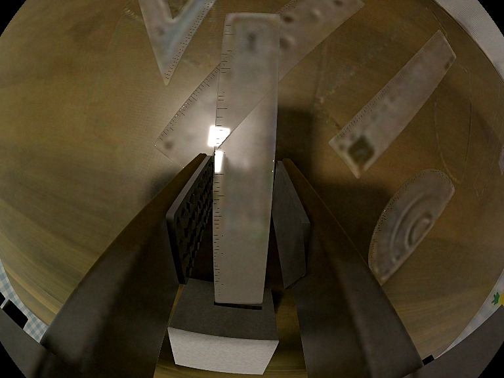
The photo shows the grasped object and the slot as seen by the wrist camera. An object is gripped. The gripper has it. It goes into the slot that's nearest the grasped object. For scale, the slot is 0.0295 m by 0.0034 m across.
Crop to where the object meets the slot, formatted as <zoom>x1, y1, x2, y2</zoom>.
<zoom>160, 130, 370, 340</zoom>
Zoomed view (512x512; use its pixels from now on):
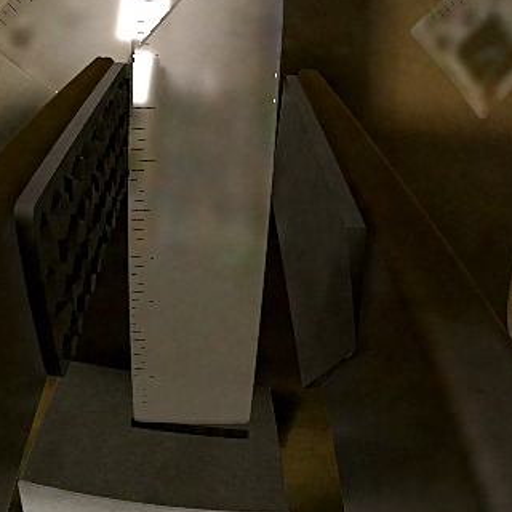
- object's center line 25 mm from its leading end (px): (193, 340)
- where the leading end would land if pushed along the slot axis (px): (189, 430)
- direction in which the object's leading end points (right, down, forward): [-0.05, 0.98, 0.18]
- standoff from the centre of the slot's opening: 2.9 mm
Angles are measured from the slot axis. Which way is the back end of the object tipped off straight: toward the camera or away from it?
The back end is tipped away from the camera.
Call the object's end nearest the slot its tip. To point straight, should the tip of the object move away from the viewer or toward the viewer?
away
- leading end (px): (191, 423)
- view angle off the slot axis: 43 degrees
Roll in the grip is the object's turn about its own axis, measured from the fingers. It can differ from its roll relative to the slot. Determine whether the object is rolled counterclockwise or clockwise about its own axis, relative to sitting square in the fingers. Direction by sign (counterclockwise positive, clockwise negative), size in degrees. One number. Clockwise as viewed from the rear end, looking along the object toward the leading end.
0
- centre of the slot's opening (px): (190, 429)
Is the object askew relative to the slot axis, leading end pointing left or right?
right
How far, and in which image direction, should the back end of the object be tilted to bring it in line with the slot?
6° to the right
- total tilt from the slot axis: 7 degrees
